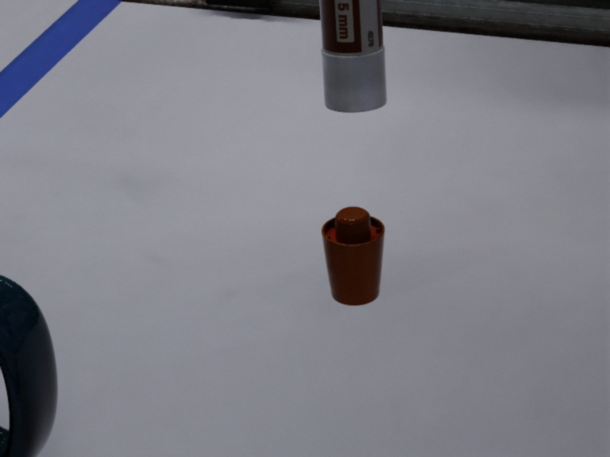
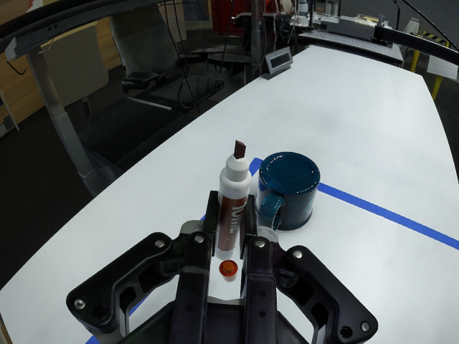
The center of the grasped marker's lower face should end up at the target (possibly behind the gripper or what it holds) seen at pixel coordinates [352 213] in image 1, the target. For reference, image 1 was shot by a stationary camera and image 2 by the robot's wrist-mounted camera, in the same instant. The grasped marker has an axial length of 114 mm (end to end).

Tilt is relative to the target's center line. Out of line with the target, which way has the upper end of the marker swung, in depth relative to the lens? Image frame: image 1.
Away from the lens
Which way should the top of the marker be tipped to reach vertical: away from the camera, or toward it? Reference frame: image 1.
toward
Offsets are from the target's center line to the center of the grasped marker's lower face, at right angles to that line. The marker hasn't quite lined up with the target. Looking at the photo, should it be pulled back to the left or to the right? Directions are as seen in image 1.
It should be pulled back to the left.
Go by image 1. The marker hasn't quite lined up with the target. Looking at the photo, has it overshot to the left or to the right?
It has overshot to the right.
